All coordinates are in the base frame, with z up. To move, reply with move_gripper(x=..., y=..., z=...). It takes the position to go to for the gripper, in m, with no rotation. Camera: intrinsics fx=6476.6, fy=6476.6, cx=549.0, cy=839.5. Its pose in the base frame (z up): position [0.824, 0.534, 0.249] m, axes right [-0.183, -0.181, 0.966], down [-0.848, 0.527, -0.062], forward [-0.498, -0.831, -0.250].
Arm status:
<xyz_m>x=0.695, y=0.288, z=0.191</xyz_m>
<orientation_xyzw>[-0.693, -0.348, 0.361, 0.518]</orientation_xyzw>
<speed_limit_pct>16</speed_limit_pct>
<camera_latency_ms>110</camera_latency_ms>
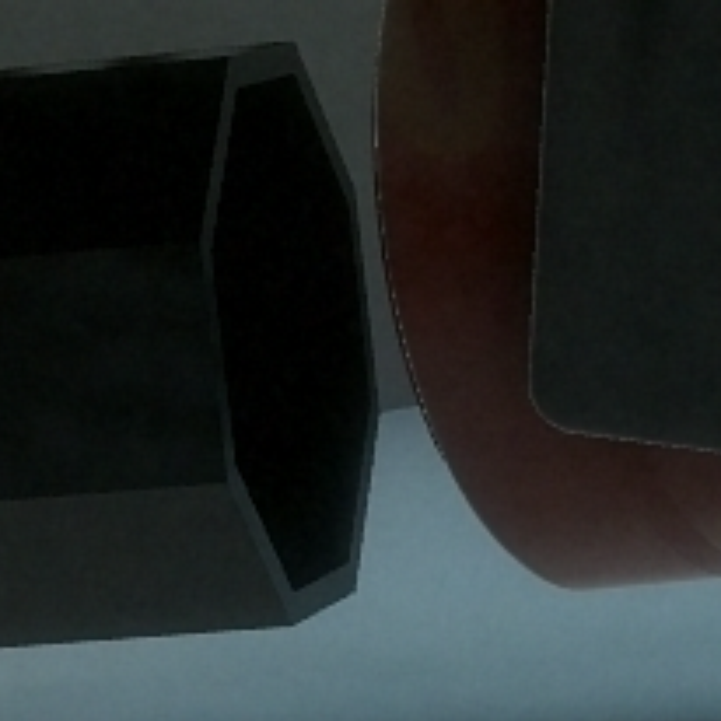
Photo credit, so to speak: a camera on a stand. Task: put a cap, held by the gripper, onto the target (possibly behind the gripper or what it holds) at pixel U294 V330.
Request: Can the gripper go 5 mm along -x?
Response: move_gripper(x=0.690, y=0.288, z=0.191)

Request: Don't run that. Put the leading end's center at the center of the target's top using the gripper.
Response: move_gripper(x=0.693, y=0.291, z=0.182)

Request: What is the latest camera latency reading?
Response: 110 ms
